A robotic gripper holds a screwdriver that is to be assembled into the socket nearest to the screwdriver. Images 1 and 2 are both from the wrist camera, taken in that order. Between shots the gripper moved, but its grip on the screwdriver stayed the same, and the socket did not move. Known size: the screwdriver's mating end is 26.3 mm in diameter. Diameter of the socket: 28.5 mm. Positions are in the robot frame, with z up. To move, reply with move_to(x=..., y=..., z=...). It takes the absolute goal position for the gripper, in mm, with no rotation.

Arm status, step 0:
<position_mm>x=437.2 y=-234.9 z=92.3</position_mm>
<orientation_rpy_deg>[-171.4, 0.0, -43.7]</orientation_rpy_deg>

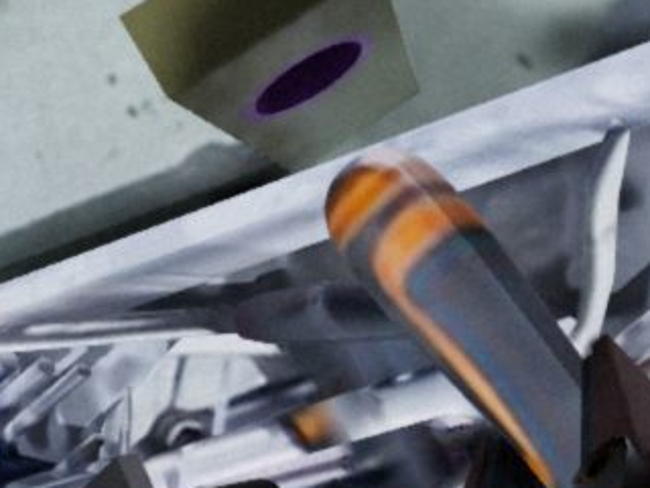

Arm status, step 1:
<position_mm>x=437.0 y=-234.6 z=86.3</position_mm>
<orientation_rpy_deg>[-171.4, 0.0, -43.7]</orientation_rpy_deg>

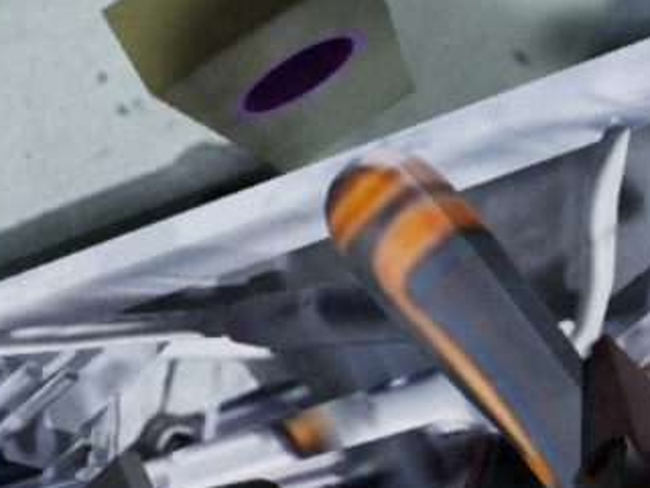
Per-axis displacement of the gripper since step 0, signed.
x=-0.2 y=0.3 z=-6.0
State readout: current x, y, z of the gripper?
x=437.0 y=-234.6 z=86.3
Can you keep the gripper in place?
move_to(x=437.0, y=-234.6, z=86.3)
